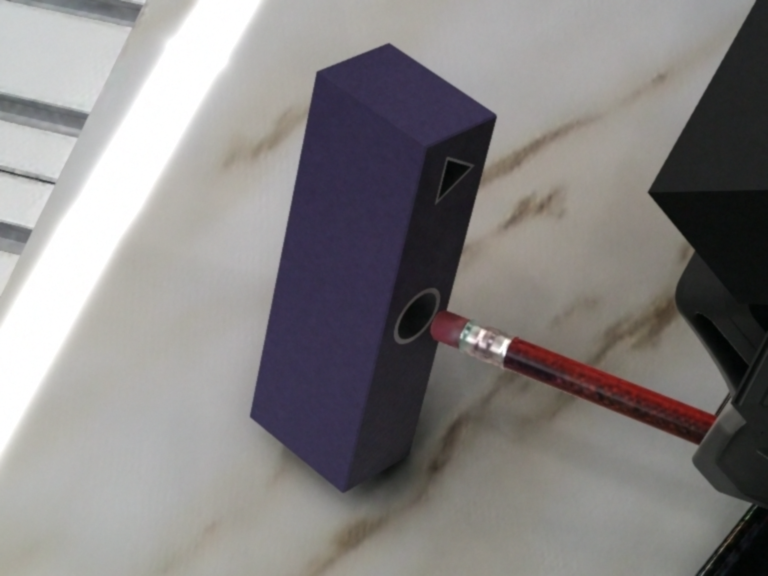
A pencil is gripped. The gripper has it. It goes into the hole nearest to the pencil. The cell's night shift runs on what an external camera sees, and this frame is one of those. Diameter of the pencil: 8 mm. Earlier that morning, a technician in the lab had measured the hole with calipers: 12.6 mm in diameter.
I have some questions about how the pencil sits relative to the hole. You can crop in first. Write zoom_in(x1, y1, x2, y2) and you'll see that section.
zoom_in(350, 270, 540, 460)
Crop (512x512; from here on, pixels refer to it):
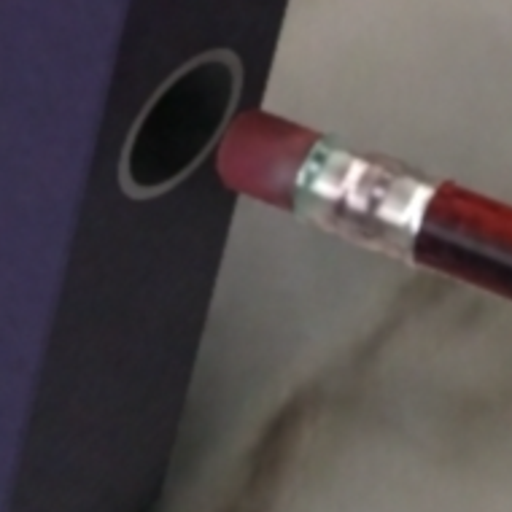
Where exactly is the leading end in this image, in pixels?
[233, 143]
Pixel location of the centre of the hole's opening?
[181, 124]
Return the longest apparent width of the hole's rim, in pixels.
149 px
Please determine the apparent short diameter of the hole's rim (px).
67 px
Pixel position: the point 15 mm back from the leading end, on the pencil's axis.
[388, 205]
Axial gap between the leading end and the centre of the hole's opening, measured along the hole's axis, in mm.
3.8 mm
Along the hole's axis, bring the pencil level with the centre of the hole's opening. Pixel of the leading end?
[201, 120]
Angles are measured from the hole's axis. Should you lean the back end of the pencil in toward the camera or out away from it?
toward
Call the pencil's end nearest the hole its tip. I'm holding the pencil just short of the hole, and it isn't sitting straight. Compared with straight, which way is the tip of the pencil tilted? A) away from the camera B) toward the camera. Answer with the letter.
B
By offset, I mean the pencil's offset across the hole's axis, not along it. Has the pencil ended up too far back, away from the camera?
Yes
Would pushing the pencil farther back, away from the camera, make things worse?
Yes
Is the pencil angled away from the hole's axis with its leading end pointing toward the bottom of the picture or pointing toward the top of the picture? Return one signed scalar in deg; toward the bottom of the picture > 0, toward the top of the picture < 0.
+14
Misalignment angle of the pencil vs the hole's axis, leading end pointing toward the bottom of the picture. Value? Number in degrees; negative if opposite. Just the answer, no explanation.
+14
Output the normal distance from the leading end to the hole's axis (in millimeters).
2.9 mm
